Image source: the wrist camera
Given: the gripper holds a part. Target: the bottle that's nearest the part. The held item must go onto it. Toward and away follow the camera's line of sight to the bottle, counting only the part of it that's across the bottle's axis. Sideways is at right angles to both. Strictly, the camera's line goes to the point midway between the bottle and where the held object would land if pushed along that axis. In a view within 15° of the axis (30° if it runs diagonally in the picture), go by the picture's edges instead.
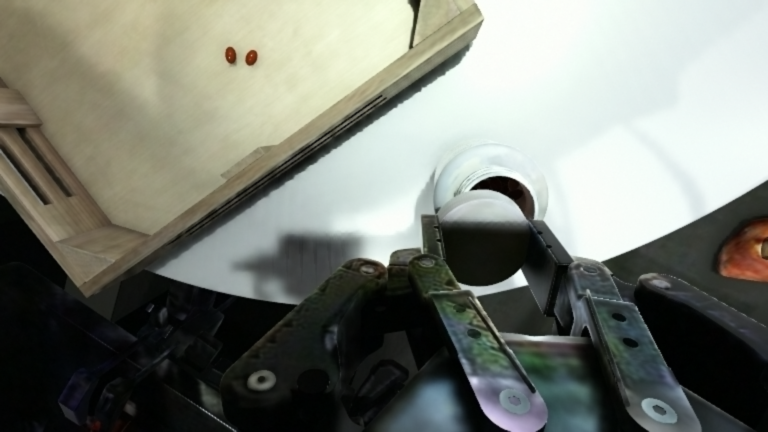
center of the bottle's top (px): (497, 211)
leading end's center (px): (477, 233)
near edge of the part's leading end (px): (456, 195)
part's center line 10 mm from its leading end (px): (482, 244)
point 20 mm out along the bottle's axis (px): (505, 222)
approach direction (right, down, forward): [0.12, -0.23, 0.97]
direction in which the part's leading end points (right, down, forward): [0.04, -0.40, 0.92]
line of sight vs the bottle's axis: 15 degrees
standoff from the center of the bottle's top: 7 mm
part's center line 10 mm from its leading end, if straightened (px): (480, 240)
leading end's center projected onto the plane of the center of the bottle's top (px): (476, 229)
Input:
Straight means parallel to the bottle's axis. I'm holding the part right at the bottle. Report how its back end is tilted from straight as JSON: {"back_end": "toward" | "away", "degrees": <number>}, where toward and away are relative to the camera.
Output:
{"back_end": "away", "degrees": 11}
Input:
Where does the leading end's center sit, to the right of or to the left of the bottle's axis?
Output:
left
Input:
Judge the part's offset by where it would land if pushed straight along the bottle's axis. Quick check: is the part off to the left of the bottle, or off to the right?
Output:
It's off to the left.
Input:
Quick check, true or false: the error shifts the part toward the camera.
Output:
False
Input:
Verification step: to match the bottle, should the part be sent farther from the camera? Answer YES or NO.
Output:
NO
